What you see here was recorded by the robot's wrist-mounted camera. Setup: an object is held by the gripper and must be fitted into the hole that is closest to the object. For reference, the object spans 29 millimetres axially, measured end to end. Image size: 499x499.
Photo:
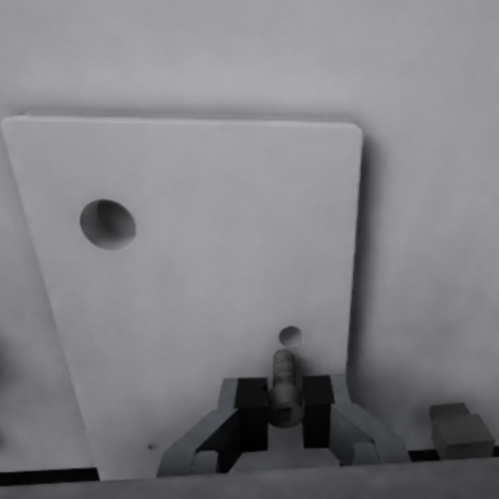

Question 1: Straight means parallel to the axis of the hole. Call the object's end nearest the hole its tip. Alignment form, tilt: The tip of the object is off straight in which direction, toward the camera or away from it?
The tip is off straight by 6° toward the camera.
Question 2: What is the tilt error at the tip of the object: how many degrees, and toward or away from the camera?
6° toward the camera
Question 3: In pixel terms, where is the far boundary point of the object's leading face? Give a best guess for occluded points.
(284, 365)
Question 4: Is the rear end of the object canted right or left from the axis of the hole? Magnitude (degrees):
1° left
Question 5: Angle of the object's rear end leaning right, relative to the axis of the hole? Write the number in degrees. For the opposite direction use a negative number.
-1
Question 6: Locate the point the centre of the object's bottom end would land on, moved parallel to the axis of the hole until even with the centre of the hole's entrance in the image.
(283, 354)
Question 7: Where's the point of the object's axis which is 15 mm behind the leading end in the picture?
(284, 385)
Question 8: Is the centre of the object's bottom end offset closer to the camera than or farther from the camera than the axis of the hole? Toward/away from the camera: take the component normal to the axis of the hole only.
farther
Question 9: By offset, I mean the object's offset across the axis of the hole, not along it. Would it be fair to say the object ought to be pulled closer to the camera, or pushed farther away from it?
pulled
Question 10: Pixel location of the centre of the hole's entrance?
(291, 337)
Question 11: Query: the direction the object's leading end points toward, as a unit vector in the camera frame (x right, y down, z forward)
[-0.08, -0.52, 0.85]
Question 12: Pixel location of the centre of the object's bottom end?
(283, 356)
